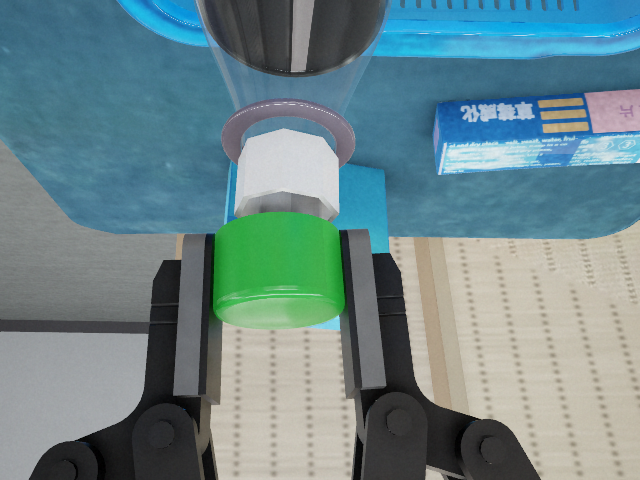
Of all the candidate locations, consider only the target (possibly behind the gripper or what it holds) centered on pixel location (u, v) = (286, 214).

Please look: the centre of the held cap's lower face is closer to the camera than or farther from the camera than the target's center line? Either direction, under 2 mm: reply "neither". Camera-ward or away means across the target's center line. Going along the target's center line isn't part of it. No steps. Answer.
Farther
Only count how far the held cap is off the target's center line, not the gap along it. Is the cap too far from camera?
Yes
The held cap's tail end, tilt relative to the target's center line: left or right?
Right
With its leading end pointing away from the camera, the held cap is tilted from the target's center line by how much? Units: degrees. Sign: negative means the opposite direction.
-1
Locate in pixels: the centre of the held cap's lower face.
[277, 239]
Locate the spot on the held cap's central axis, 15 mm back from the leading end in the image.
[279, 298]
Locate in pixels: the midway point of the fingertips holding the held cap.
[279, 269]
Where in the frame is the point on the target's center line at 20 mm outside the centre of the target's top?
[284, 293]
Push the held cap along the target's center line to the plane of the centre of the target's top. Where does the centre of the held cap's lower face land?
[278, 224]
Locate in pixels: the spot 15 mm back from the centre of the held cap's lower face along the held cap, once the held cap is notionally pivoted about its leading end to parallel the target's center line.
[275, 297]
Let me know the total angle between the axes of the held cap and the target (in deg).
4 degrees
